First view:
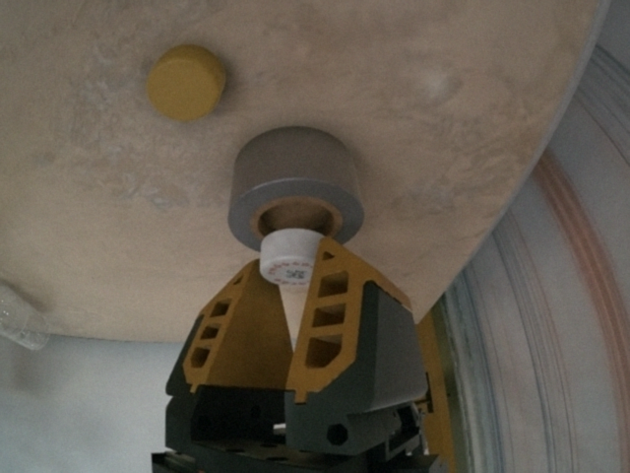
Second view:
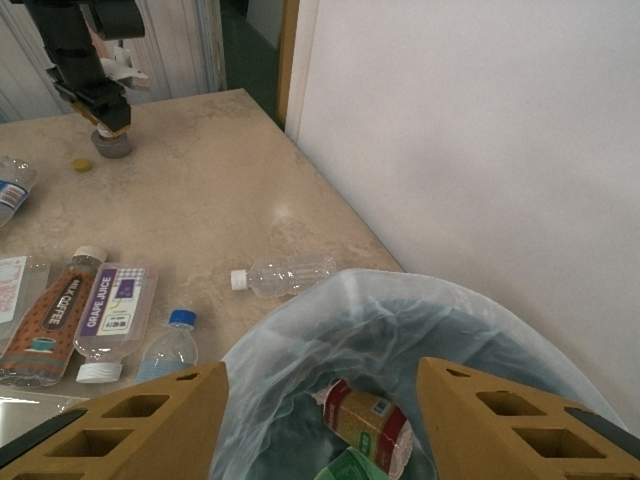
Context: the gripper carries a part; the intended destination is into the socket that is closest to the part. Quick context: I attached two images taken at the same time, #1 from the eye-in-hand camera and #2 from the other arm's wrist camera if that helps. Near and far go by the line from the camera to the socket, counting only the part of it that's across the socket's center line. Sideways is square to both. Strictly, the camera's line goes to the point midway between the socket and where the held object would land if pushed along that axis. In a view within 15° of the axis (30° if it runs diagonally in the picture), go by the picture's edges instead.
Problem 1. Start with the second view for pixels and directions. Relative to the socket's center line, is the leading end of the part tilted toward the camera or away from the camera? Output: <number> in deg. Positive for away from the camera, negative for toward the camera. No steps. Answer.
+4
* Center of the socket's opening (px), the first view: [296, 225]
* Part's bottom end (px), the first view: [296, 247]
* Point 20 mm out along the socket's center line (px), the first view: [298, 266]
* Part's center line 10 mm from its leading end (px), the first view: [295, 268]
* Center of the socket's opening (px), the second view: [109, 135]
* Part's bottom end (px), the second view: [109, 131]
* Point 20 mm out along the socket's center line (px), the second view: [104, 126]
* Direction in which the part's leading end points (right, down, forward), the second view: [-0.24, 0.49, 0.84]
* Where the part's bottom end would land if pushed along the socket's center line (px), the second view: [111, 135]
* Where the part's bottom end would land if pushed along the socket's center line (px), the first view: [295, 230]
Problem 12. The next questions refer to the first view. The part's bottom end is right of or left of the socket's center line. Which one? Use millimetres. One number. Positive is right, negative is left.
-0.4
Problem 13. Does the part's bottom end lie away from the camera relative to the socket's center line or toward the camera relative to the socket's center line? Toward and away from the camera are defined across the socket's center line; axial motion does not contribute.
Away
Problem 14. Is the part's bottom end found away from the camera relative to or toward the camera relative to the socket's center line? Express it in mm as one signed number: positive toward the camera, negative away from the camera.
-3.6
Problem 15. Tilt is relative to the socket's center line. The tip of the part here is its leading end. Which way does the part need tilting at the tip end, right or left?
Left
